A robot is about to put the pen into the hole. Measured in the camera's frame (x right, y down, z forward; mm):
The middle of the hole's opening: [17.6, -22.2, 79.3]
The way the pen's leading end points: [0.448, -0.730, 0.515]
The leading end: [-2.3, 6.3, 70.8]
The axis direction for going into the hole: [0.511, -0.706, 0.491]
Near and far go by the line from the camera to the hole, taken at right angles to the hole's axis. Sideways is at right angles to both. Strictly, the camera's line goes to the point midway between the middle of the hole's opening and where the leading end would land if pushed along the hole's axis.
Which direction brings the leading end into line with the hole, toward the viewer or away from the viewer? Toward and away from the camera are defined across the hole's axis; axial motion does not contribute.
toward

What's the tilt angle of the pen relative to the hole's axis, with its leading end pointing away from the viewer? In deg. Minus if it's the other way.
+1.6

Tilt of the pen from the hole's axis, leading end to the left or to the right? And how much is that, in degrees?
left, 3.8 deg
